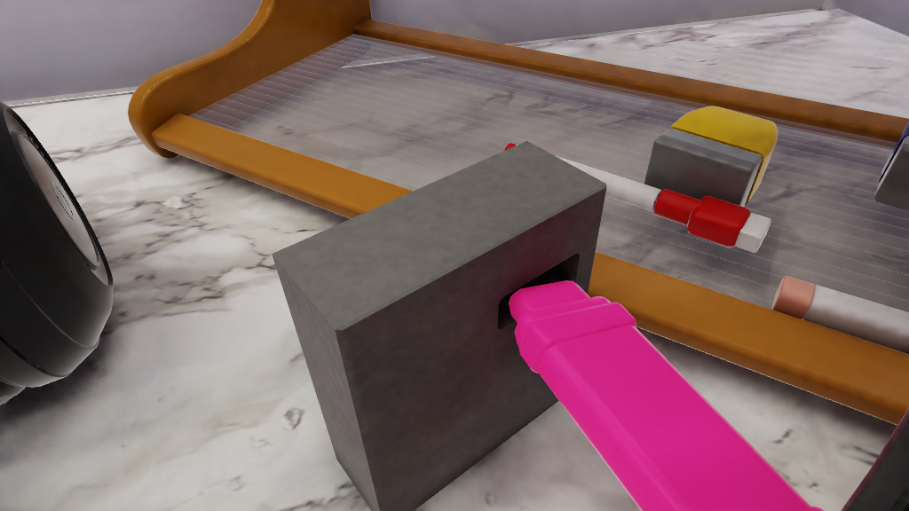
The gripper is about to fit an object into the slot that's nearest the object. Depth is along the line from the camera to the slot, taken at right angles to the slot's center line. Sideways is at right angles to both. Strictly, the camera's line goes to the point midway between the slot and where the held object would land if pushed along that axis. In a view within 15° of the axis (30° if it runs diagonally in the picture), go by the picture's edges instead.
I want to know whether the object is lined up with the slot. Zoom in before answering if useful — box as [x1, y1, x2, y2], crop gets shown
[370, 1, 880, 511]
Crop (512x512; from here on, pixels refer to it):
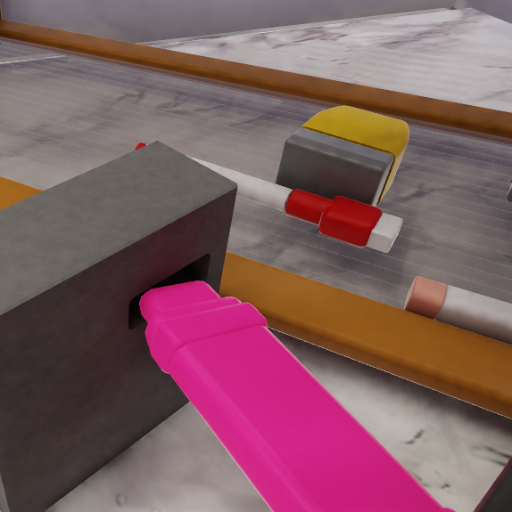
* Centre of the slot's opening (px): [170, 290]
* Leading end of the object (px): [169, 291]
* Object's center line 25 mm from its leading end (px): [233, 366]
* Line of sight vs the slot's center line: 61 deg
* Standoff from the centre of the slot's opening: 1.7 mm
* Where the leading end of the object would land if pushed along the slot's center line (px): [164, 288]
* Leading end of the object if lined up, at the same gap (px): [175, 294]
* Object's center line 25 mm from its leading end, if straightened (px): [252, 355]

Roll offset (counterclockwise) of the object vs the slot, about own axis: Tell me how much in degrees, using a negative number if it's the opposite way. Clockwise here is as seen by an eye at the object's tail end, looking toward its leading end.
-13

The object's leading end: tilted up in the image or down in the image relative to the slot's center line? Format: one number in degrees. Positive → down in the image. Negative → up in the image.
-10

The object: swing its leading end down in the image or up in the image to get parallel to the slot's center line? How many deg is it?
10 deg down

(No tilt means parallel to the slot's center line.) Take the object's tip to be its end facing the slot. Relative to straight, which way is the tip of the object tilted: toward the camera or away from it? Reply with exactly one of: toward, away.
away

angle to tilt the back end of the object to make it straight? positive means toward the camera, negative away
-7°

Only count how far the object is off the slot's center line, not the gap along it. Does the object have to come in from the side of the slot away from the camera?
No
